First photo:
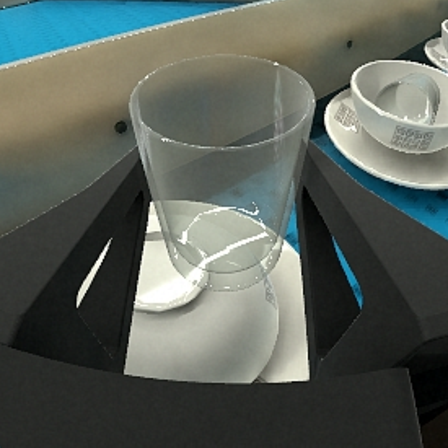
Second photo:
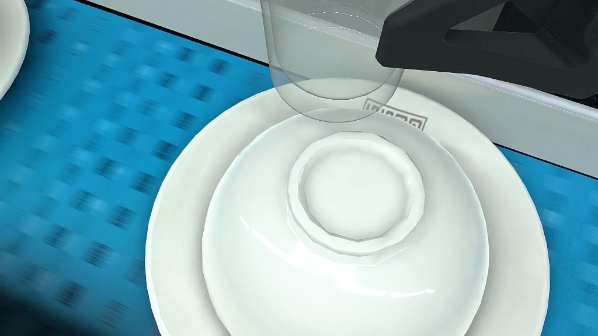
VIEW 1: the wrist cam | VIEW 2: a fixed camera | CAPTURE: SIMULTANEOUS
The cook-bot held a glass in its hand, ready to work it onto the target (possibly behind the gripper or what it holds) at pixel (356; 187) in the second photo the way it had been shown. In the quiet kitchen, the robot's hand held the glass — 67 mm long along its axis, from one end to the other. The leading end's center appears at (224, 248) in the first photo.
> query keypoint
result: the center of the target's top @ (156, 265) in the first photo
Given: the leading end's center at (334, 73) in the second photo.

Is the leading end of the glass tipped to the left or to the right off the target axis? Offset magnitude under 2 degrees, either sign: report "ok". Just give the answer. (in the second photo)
ok
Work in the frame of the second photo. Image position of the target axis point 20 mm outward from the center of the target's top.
(364, 155)
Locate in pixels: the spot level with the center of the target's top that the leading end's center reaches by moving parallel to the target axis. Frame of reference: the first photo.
(224, 280)
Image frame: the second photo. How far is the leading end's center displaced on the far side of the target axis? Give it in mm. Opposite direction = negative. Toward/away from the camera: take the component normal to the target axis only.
26.3
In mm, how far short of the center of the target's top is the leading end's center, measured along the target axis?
23.5 mm
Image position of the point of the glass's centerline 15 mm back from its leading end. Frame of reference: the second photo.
(338, 40)
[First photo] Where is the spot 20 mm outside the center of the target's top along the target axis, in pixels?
(150, 237)
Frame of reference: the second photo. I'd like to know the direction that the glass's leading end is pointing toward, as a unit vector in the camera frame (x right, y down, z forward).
[-0.02, 0.48, 0.87]
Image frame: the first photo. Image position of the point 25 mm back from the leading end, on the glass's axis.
(224, 203)
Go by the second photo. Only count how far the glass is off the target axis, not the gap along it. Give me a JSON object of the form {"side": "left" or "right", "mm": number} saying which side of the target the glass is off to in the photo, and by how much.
{"side": "left", "mm": 13.4}
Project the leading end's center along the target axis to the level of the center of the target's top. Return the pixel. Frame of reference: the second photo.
(329, 116)
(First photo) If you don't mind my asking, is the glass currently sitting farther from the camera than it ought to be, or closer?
closer
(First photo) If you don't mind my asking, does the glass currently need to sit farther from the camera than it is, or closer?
farther
